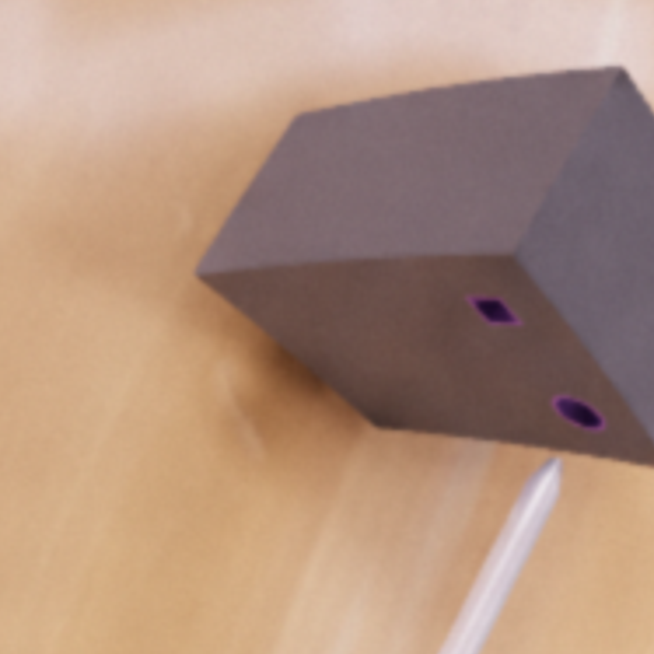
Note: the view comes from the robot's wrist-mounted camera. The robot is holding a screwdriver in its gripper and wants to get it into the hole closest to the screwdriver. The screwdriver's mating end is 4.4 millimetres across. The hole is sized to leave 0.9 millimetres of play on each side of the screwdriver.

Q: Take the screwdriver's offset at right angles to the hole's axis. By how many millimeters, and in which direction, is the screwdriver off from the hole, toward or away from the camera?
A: 2 mm away from the camera
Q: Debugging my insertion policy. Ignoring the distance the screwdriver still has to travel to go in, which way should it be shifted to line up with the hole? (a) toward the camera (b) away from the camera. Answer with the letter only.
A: a
